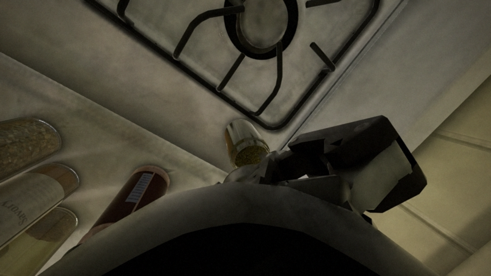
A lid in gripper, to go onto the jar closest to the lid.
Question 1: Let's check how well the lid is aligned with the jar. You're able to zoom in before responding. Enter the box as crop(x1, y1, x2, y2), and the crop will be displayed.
crop(170, 110, 290, 230)
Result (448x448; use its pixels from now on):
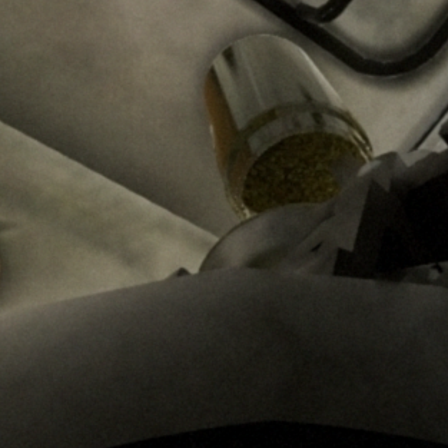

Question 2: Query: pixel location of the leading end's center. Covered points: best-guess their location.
(294, 288)

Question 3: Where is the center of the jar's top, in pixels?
(309, 193)

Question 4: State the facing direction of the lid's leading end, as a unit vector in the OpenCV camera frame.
[-0.18, -0.37, 0.91]

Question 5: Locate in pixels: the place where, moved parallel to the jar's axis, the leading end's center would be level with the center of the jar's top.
(272, 217)

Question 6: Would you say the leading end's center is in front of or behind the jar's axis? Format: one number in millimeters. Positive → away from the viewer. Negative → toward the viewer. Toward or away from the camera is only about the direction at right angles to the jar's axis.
+2.8
